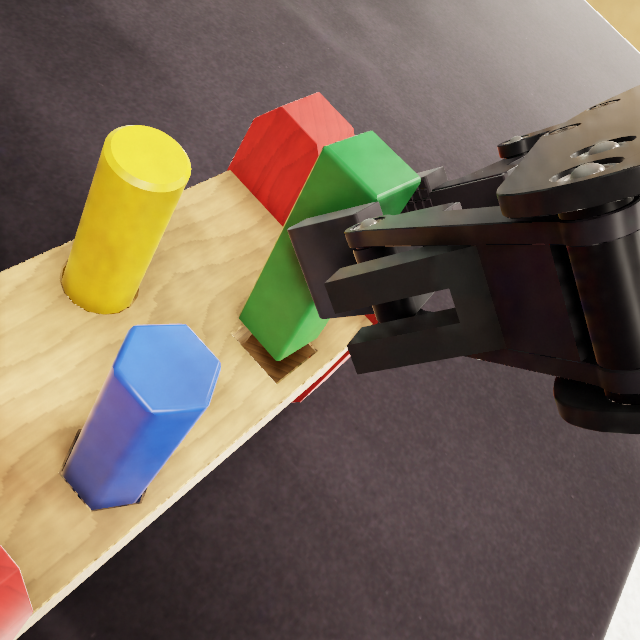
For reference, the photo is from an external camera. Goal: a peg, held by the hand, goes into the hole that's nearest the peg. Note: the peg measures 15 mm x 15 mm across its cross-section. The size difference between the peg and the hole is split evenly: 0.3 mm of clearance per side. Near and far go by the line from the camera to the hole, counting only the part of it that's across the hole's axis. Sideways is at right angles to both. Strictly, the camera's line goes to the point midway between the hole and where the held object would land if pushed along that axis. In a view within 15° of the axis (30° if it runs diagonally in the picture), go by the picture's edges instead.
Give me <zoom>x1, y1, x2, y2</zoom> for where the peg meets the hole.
<zoom>160, 130, 470, 440</zoom>
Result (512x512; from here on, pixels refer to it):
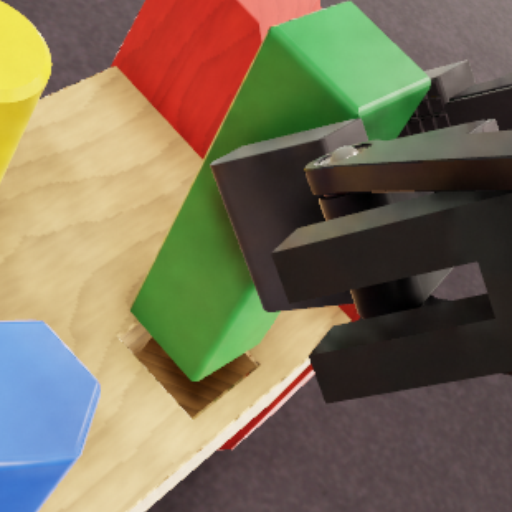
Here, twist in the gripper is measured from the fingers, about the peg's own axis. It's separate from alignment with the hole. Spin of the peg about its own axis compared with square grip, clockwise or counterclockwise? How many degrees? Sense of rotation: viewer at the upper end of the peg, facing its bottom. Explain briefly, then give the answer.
Across its bottom, its midline runs from (161, 291) to (227, 365)
Square in the fingers, that would run from (159, 292) to (229, 364)
So it's rolled about 3° clockwise
So: Clockwise, 3 degrees
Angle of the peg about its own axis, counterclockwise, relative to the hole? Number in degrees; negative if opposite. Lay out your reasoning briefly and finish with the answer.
Across its bottom, its midline runs from (161, 291) to (227, 365)
Matched to the hole, that would run from (158, 293) to (230, 363)
So it's rolled about 5° clockwise
So: -5
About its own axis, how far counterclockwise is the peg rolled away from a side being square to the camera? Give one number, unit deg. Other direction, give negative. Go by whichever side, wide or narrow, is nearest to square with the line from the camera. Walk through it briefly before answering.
Across its bottom, its midline runs from (161, 291) to (227, 365)
Square to the camera, that would run from (149, 302) to (238, 353)
So it's rolled about 24° clockwise
So: -24
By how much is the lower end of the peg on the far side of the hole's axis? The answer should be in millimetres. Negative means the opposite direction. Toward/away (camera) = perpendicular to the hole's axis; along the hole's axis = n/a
2.8
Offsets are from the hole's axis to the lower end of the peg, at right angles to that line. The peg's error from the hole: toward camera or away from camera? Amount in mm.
Away from camera, 2.8 mm.
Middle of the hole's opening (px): (190, 350)
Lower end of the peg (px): (194, 328)
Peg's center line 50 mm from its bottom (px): (339, 77)
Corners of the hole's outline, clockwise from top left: (119, 335), (188, 288), (258, 364), (192, 417)
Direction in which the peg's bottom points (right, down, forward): [-0.38, 0.58, 0.72]
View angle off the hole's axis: 39 degrees
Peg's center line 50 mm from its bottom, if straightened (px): (373, 107)
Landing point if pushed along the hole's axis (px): (191, 331)
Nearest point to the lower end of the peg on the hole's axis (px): (193, 346)
